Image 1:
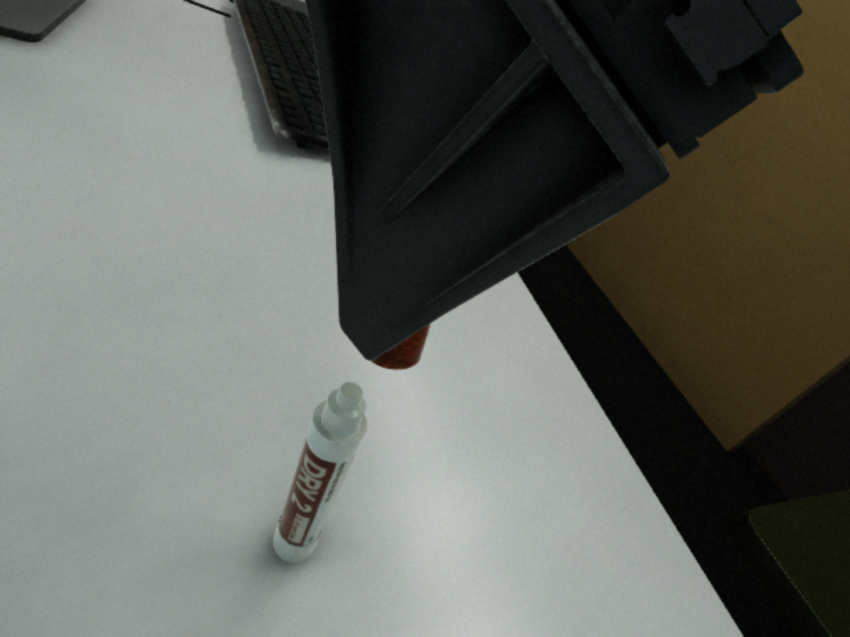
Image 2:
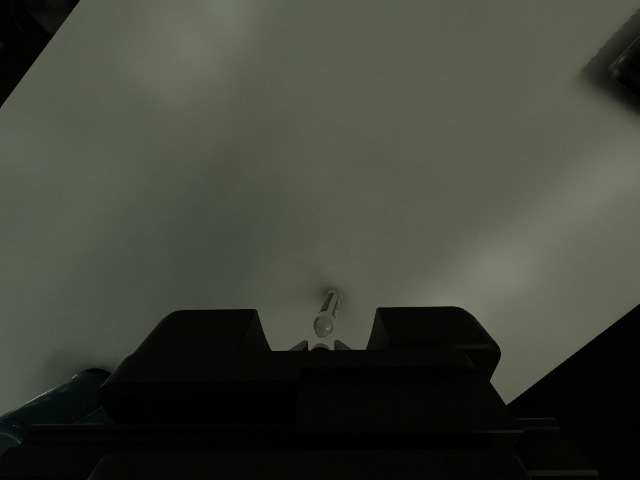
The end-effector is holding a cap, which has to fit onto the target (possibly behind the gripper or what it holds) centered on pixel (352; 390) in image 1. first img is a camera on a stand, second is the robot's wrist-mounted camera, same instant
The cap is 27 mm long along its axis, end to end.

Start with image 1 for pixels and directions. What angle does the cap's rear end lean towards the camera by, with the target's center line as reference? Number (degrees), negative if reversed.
-7

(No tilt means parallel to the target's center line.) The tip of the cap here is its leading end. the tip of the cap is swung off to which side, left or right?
right

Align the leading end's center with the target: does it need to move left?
Yes

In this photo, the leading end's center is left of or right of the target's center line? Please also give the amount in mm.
Right, 6.6 mm
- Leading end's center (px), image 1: (393, 353)
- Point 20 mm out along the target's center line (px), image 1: (370, 343)
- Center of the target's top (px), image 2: (320, 333)
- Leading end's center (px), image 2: (321, 354)
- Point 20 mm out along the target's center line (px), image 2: (316, 346)
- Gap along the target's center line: 18.6 mm
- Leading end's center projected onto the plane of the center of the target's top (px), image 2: (324, 342)
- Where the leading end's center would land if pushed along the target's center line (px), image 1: (374, 396)

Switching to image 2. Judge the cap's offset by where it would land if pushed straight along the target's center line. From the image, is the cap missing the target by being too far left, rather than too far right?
No

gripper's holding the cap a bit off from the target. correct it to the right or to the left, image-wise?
to the left
